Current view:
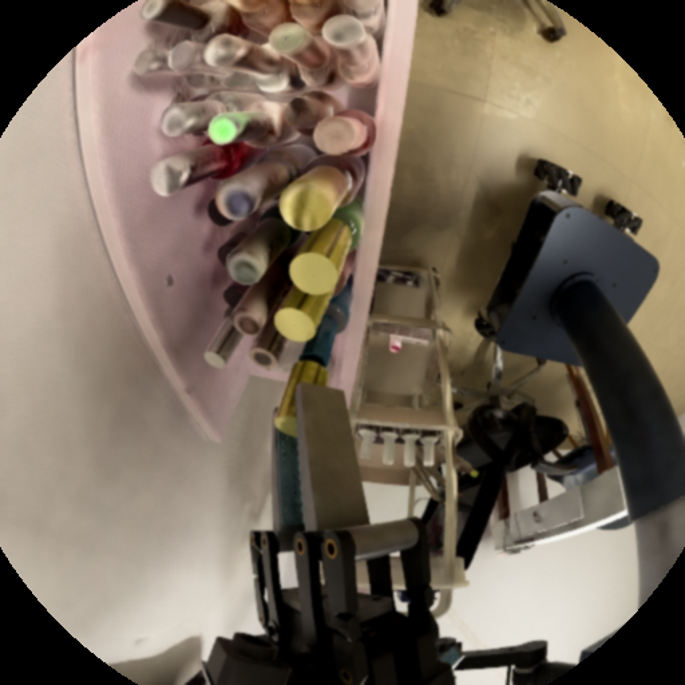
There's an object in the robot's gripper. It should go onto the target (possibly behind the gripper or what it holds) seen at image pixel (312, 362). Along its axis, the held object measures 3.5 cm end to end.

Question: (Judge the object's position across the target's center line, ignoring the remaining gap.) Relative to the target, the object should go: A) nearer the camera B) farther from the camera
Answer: A

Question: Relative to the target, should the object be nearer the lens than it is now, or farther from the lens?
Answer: Nearer

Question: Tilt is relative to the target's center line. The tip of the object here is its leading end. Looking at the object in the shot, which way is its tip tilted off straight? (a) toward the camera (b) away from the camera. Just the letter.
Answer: b

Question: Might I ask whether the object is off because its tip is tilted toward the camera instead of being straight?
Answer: No
